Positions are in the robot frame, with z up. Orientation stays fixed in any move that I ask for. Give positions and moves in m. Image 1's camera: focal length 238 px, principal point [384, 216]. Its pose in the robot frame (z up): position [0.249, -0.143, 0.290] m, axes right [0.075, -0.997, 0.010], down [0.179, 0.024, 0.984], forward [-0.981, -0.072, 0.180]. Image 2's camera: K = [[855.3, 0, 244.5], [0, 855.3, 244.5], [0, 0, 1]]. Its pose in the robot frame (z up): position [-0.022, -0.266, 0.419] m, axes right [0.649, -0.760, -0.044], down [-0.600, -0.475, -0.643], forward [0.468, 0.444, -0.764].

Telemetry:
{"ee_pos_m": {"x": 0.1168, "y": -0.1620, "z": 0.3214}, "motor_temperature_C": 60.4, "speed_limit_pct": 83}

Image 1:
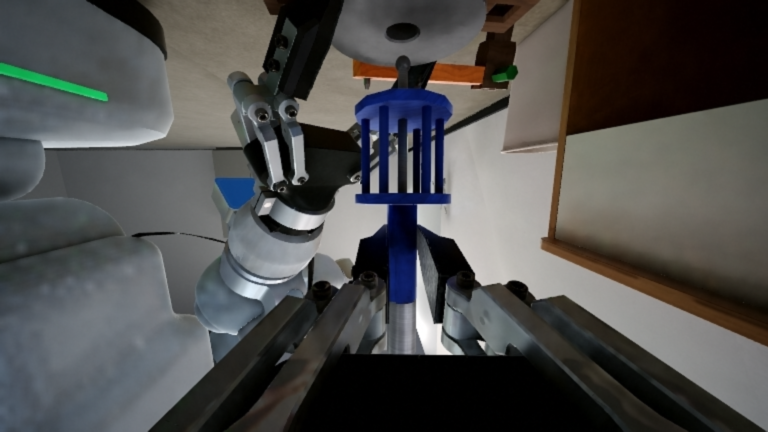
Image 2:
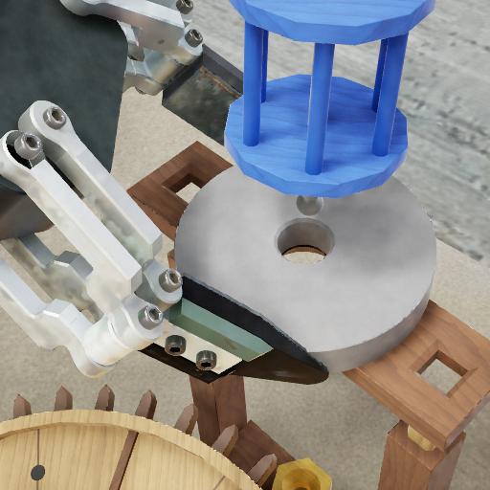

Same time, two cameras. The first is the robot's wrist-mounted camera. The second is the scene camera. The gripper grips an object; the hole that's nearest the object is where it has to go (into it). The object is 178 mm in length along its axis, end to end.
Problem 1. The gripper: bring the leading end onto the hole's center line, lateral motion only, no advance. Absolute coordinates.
{"x": 0.1151, "y": -0.1618, "z": 0.3214}
